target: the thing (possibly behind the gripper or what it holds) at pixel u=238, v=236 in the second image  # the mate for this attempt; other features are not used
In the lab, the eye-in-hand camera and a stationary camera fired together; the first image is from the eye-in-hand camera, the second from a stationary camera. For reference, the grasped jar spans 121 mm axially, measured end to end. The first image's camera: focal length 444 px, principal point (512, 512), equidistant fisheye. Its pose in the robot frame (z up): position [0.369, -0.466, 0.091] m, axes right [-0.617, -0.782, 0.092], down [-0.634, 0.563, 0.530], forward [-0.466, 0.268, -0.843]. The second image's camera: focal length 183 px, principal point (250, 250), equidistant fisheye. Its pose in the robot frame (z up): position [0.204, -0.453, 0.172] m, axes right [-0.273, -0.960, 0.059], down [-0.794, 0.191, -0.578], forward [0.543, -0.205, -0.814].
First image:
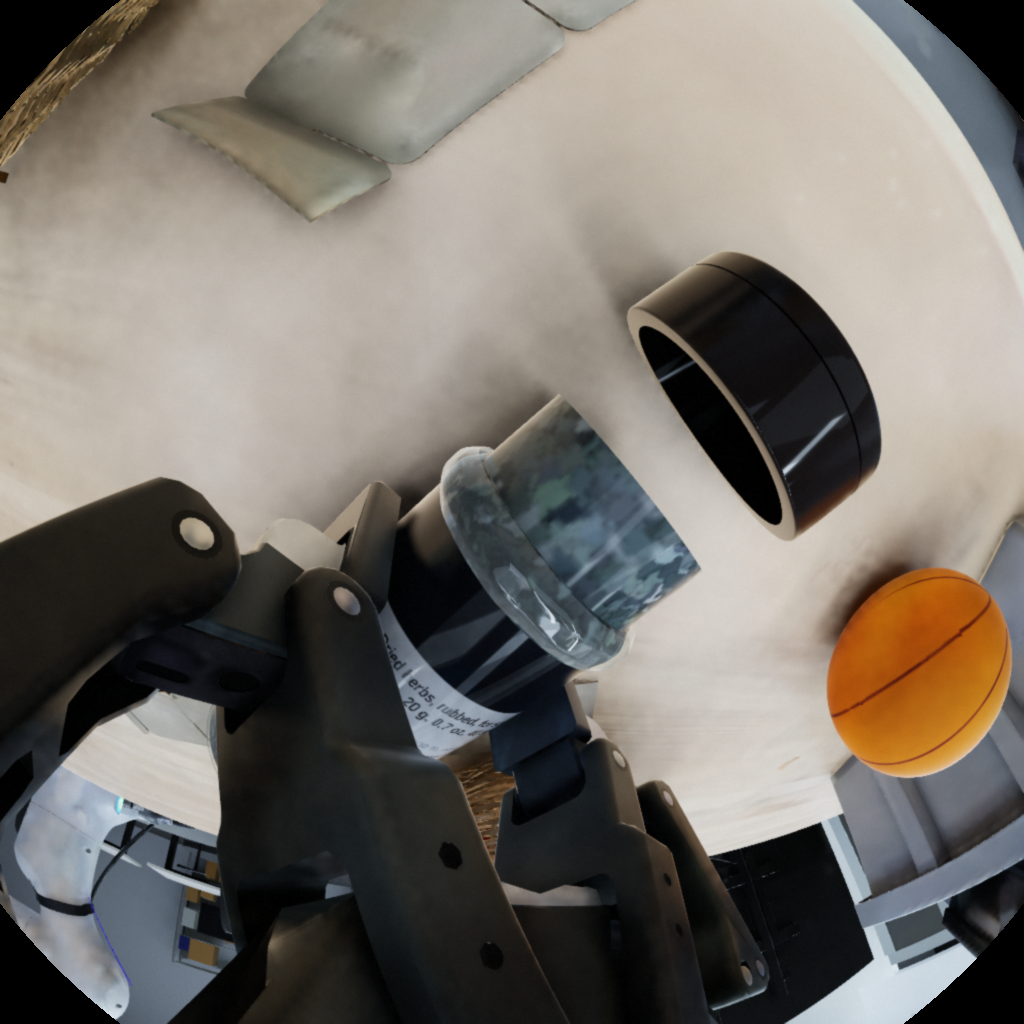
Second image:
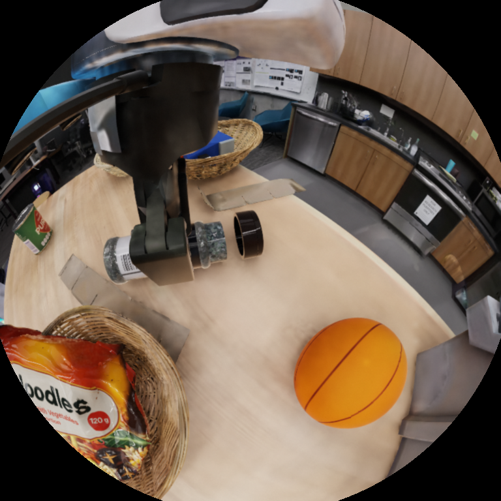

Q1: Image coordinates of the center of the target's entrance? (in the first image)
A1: (709, 426)
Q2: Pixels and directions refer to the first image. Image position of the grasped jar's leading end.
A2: (631, 481)
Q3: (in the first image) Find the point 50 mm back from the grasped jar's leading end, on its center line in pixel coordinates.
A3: (438, 634)
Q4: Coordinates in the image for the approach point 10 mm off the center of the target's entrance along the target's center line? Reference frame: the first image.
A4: (665, 457)
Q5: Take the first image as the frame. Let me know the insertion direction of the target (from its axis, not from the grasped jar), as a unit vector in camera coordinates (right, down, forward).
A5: [0.78, -0.56, -0.27]
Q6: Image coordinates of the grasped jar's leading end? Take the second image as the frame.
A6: (222, 240)
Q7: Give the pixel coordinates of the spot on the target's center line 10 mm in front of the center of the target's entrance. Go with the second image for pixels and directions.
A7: (229, 237)
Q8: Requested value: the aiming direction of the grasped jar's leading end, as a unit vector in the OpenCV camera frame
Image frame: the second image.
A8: [0.94, -0.18, 0.29]
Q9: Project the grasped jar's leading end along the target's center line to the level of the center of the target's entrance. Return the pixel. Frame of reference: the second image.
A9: (238, 237)
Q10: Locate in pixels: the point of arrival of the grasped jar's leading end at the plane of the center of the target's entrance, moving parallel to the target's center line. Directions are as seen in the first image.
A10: (707, 427)
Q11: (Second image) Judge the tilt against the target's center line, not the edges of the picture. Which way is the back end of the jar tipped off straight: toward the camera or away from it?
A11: The back end is tipped toward the camera.
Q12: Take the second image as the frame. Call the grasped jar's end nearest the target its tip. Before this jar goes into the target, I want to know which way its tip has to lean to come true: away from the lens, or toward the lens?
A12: Toward the lens
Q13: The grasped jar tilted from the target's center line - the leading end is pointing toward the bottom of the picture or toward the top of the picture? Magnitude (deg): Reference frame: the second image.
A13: Down, 1°
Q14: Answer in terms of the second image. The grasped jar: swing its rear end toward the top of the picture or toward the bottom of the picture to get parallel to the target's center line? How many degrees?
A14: Down, 1°
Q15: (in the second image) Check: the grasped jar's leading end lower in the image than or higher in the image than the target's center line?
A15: Lower
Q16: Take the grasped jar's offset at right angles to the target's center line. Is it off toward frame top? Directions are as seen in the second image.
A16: No
